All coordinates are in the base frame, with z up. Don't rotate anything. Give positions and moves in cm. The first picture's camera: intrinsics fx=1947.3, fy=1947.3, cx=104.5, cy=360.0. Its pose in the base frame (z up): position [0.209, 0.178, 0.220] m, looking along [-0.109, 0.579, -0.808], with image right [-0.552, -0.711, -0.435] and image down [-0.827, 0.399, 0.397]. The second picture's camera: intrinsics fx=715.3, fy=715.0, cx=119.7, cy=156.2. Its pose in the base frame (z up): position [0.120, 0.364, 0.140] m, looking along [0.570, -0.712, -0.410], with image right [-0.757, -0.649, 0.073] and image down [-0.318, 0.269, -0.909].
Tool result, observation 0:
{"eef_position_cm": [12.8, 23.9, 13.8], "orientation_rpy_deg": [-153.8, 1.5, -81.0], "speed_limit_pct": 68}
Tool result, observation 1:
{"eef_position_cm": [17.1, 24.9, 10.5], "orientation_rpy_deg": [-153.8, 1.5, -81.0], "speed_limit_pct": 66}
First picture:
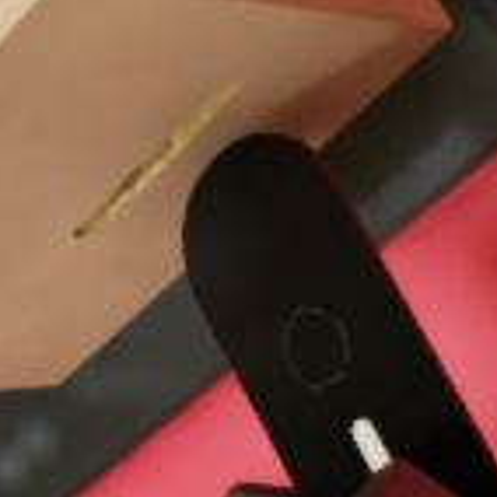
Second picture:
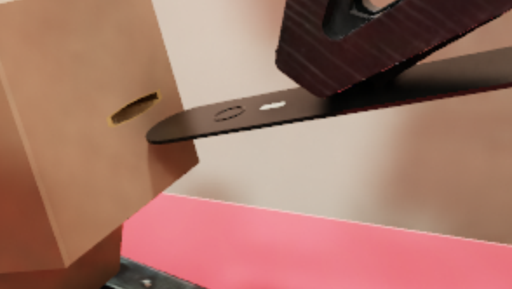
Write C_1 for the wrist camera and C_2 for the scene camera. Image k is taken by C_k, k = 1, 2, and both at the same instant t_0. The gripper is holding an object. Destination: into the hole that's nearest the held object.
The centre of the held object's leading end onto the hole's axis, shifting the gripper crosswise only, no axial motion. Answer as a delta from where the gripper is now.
[0.2, 0.3, 0.5]
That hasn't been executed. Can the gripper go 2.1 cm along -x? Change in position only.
[-2.1, 0.0, 0.0]
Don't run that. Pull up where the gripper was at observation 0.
[12.8, 23.9, 13.8]
